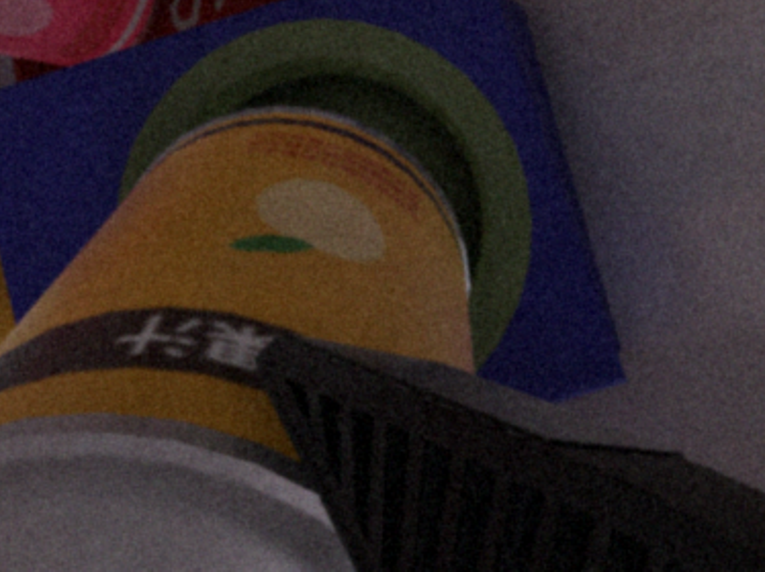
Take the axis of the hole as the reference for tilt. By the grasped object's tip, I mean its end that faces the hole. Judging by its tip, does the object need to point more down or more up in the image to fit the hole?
down
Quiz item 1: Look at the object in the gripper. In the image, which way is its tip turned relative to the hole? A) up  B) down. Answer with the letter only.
A
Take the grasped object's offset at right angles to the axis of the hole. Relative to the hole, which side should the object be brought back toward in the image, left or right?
Right
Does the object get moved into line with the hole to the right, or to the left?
right
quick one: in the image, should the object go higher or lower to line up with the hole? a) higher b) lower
a
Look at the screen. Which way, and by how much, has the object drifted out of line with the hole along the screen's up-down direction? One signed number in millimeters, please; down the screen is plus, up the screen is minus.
+9.5 mm
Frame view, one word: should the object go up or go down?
up
